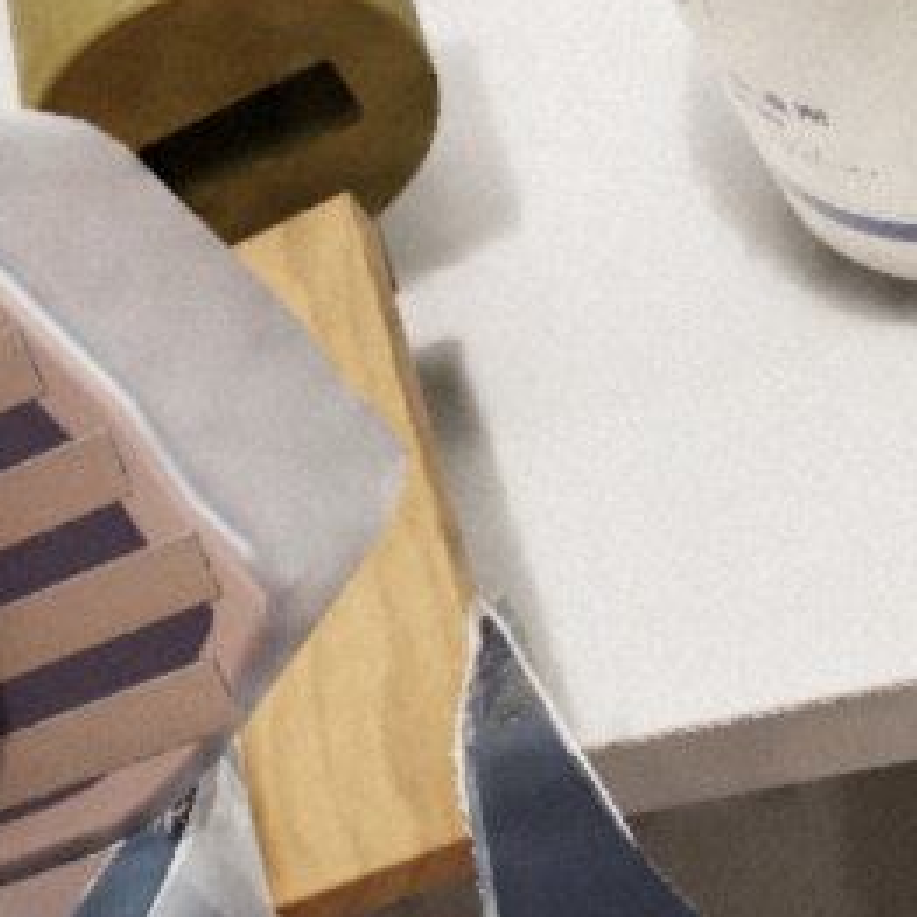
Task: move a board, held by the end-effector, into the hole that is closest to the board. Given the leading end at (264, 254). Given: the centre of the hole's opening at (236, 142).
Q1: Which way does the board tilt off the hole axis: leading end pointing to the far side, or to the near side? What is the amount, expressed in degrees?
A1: Far side, 2°
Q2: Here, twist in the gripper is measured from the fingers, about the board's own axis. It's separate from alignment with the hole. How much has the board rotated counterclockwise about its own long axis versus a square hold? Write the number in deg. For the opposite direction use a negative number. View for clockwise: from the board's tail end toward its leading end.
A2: 1
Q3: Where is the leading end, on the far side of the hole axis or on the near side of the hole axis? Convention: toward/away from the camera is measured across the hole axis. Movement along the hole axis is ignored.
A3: Far side
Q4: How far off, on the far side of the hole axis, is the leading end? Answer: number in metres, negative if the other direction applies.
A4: 0.0063
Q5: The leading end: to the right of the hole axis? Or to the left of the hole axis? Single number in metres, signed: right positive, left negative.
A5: 0.0005
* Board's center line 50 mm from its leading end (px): (345, 609)
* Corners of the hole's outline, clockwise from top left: (103, 166), (328, 56), (369, 117), (151, 220)
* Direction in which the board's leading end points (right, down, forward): [-0.16, -0.79, 0.59]
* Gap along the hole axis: 0.0125 m
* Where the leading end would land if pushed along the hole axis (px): (247, 176)
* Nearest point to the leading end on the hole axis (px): (253, 220)
